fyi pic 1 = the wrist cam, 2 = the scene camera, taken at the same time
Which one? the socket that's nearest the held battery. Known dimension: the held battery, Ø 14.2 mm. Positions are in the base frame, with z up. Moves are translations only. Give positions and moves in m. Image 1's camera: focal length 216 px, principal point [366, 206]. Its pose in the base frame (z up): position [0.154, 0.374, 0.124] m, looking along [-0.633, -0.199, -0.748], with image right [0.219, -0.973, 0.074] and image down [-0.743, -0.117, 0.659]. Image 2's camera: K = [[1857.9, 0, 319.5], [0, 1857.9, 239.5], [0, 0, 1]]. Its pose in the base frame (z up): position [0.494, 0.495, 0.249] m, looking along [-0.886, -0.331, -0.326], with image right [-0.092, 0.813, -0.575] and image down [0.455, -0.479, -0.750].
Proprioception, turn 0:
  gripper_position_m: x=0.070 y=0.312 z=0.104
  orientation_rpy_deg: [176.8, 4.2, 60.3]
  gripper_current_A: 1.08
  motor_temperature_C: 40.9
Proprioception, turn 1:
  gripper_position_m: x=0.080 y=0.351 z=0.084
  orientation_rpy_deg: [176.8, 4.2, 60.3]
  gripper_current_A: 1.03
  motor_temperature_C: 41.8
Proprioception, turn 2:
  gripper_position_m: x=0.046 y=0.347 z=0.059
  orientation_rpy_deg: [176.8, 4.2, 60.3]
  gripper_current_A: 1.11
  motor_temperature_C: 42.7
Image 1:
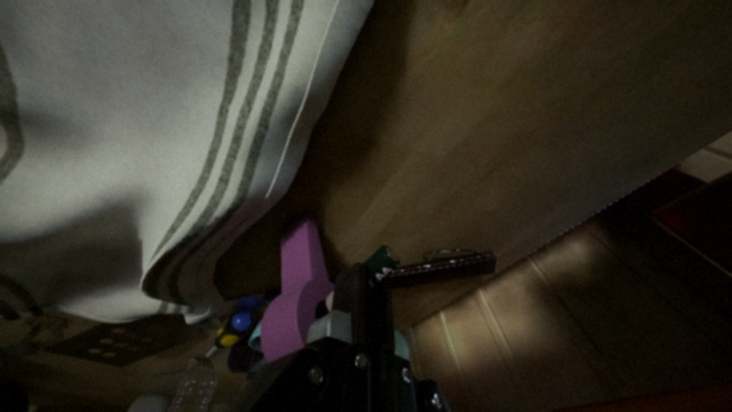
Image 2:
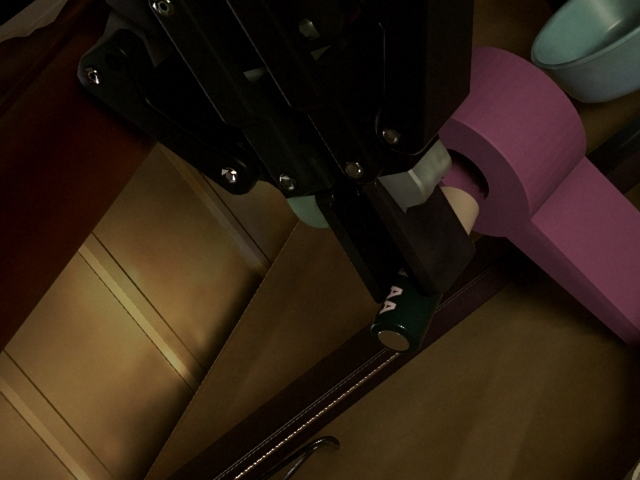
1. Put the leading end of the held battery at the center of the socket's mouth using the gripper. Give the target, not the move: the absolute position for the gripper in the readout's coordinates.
x=0.041 y=0.350 z=0.063
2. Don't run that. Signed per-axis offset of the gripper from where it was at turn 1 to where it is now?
x=-0.034 y=-0.004 z=-0.025
